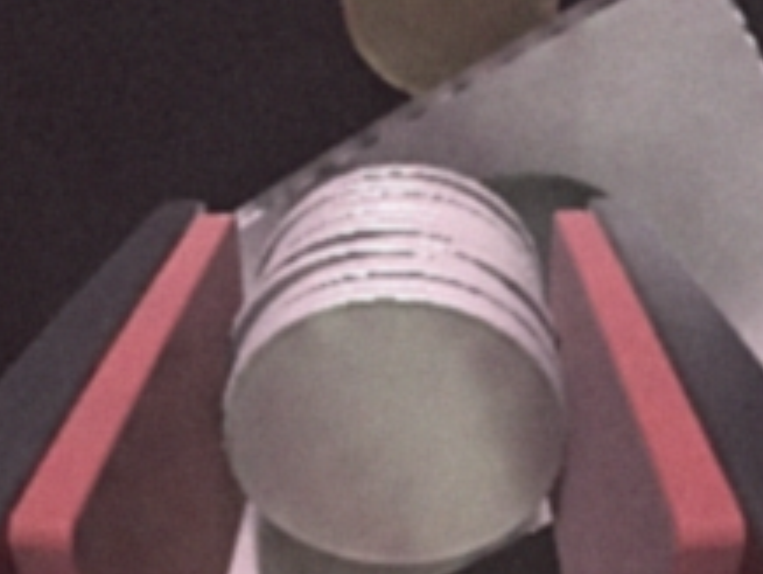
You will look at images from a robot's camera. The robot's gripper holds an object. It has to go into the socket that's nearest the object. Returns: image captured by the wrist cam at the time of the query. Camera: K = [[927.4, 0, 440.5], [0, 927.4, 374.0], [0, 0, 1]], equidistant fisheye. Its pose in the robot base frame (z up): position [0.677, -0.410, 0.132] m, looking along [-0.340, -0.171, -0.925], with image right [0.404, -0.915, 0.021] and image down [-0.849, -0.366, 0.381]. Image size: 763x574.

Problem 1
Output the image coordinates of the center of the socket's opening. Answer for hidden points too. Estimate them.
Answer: [530, 309]

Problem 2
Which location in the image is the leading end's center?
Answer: [399, 293]

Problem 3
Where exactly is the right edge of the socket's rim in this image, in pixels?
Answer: [667, 288]

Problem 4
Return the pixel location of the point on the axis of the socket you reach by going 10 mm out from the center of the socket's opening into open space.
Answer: [542, 344]

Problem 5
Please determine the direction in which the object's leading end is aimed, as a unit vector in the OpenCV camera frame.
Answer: [-0.01, -0.58, 0.82]

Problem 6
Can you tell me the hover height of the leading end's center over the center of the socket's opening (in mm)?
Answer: 7.2 mm

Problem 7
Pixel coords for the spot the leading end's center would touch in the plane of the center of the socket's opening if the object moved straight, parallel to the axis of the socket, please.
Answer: [401, 271]

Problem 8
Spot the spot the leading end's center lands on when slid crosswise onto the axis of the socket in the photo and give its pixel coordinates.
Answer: [539, 333]

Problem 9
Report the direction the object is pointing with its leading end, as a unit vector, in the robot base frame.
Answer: [0.21, 0.08, -0.98]

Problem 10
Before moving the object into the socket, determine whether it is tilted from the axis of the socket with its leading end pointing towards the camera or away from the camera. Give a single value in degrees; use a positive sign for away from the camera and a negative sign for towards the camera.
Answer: -12

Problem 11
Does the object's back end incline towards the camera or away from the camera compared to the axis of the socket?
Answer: Away

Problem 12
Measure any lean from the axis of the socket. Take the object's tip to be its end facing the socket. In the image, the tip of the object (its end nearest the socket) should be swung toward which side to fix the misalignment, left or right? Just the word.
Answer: left

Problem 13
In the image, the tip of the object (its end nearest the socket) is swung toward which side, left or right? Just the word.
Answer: right

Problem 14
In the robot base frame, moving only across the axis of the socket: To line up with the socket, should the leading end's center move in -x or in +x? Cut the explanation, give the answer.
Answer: +x

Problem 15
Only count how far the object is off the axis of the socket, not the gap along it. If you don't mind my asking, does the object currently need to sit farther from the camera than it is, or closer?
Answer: farther

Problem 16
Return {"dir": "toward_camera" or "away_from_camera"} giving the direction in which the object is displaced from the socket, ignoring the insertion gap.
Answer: {"dir": "toward_camera"}

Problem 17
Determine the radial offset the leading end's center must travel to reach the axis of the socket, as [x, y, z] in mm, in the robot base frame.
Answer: [1.6, -13.2, 0.0]

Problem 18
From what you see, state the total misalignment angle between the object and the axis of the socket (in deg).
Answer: 13°
